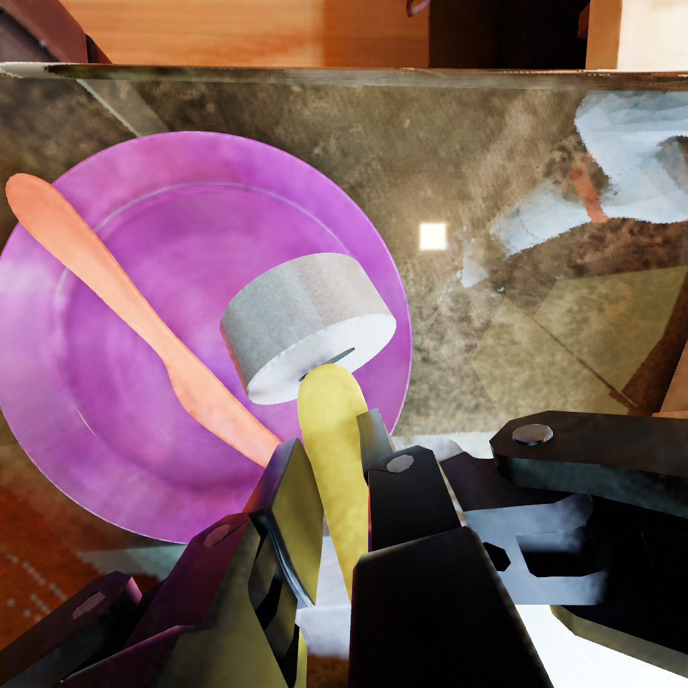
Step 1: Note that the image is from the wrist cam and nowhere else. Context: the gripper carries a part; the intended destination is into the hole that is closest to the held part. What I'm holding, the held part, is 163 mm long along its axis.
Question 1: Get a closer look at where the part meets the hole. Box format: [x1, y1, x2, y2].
[230, 300, 490, 560]
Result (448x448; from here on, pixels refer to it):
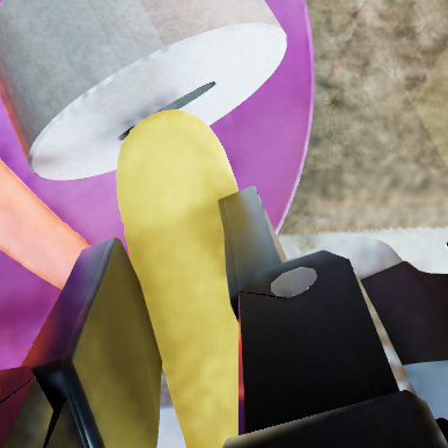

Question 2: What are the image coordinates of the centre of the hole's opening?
(166, 111)

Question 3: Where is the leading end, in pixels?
(155, 113)

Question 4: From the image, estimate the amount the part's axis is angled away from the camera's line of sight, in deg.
71°

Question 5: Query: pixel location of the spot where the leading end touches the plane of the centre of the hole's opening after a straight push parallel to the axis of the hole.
(152, 108)

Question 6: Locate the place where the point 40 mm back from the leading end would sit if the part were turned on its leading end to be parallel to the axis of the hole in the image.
(257, 313)

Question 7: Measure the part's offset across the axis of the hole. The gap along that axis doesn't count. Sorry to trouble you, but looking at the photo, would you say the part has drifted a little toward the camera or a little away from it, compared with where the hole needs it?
toward

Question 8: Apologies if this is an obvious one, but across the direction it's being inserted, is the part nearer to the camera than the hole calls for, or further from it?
nearer

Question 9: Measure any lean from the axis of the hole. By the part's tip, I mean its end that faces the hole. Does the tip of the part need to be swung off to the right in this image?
No.

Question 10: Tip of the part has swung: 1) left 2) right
2

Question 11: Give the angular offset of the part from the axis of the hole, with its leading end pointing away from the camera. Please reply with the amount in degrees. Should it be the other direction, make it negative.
1

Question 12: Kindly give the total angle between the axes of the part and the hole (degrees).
11°
